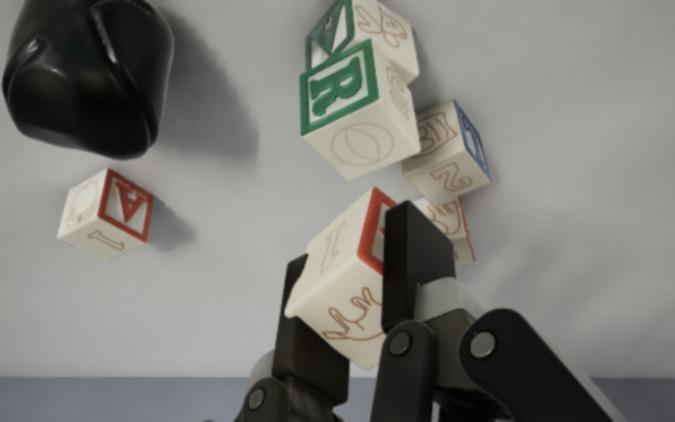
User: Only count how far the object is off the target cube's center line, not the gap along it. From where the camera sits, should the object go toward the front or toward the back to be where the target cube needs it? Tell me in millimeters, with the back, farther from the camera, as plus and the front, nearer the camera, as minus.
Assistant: +1 mm
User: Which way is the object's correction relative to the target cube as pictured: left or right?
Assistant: Left
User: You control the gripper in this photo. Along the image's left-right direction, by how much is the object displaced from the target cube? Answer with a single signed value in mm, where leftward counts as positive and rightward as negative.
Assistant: -2 mm
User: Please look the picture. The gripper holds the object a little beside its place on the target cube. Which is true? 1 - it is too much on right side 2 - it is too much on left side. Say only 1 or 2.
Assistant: 1
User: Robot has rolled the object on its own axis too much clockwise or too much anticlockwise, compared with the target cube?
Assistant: anticlockwise
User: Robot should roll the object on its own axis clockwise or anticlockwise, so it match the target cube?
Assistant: clockwise
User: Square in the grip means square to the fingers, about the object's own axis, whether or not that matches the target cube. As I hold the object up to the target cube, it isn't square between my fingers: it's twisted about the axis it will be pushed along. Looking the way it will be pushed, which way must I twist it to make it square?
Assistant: Clockwise
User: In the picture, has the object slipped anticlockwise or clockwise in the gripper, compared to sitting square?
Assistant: anticlockwise
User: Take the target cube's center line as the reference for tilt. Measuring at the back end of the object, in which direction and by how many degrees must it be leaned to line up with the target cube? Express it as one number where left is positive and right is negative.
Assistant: -11.3°
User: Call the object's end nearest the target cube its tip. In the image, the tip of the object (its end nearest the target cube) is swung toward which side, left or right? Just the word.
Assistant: right
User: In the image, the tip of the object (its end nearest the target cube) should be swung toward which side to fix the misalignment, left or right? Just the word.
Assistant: left
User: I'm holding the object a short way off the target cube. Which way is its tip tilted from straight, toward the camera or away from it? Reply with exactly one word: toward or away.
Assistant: away
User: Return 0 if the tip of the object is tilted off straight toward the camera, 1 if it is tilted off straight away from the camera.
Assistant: 1
